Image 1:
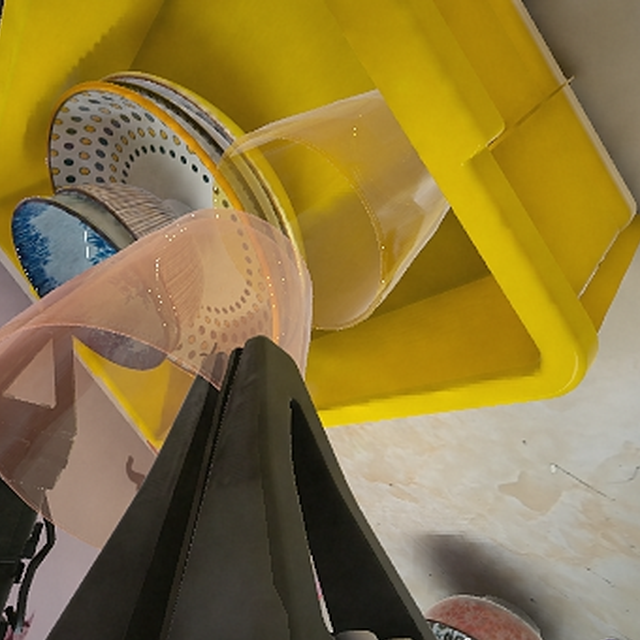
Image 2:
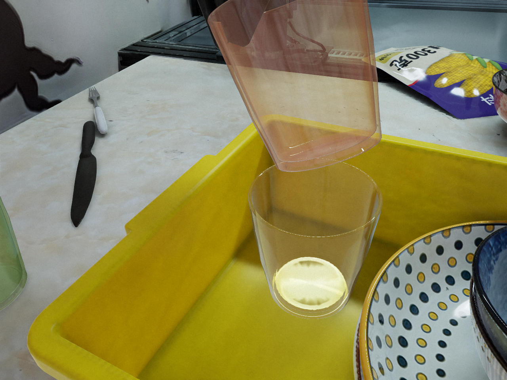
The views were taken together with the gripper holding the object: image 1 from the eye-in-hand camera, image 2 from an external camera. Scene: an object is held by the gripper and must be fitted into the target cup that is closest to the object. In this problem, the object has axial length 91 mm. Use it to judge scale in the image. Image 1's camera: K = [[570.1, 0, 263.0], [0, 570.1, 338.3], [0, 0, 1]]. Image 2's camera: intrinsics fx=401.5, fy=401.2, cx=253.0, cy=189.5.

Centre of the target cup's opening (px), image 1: (290, 239)
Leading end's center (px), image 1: (231, 286)
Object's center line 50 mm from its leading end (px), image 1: (180, 366)
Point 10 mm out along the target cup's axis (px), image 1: (274, 251)
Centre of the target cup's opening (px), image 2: (313, 192)
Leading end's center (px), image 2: (328, 153)
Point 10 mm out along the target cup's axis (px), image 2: (314, 179)
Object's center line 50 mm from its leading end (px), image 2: (303, 68)
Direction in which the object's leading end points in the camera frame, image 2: [0.32, 0.92, 0.24]
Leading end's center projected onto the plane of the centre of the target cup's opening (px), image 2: (325, 194)
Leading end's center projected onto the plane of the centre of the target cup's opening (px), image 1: (282, 248)
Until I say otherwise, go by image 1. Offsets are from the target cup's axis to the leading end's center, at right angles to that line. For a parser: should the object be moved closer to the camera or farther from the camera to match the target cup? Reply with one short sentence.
It should be moved closer to the camera.
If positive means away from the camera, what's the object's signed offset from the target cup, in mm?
+7.4 mm
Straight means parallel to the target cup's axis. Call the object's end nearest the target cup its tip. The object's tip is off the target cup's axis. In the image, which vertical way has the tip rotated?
Up
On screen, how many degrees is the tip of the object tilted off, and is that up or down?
12°, up
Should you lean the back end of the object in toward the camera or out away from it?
away
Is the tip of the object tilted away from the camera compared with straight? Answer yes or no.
yes
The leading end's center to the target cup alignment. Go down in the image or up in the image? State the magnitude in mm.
Up, 0.7 mm
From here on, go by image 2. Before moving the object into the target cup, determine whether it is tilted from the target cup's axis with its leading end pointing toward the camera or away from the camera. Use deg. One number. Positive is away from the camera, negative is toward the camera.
-19
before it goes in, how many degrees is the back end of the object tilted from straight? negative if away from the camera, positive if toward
-19°
